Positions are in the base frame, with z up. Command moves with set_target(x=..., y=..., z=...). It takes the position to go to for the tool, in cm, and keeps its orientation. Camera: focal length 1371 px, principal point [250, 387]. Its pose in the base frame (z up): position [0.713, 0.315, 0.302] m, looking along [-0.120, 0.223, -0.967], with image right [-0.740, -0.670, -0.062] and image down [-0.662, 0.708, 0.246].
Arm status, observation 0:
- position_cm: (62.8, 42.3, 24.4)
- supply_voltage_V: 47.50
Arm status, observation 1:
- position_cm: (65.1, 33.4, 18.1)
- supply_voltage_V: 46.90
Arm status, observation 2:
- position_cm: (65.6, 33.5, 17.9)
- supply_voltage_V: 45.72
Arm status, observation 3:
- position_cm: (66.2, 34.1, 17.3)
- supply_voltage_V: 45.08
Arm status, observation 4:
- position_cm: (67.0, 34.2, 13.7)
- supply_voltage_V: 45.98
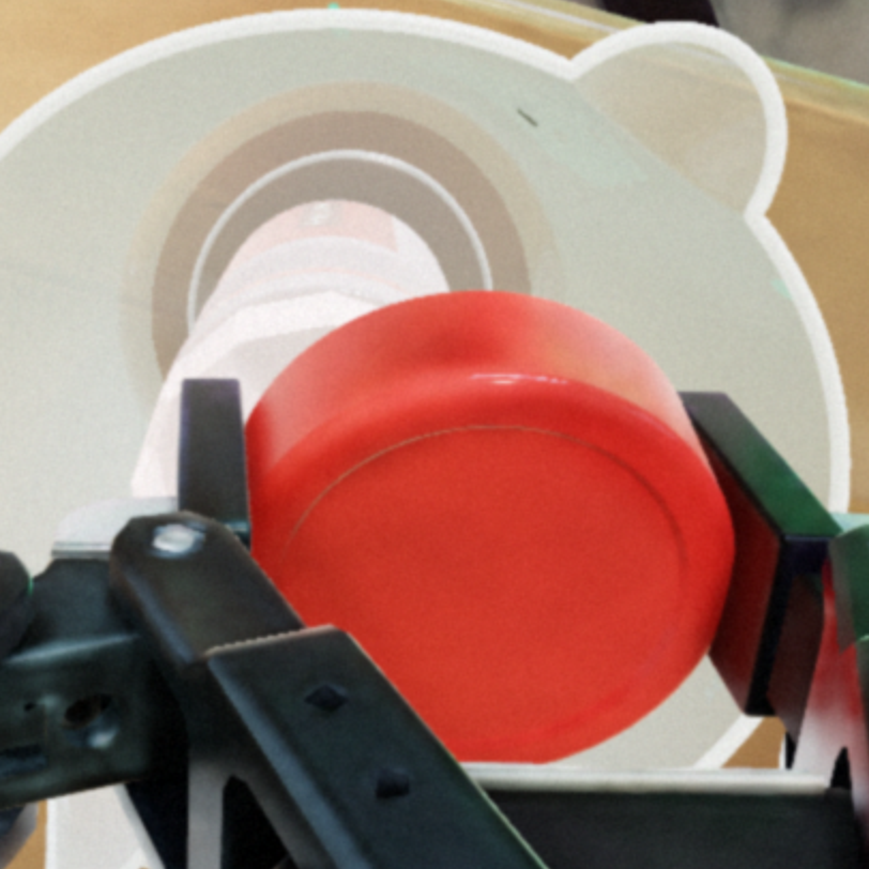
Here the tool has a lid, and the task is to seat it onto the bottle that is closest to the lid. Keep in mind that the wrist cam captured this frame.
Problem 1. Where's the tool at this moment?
(67.0, 34.2, 13.7)
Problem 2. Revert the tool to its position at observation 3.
set_target(x=66.2, y=34.1, z=17.3)
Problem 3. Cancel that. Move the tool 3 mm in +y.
set_target(x=67.0, y=34.5, z=13.7)
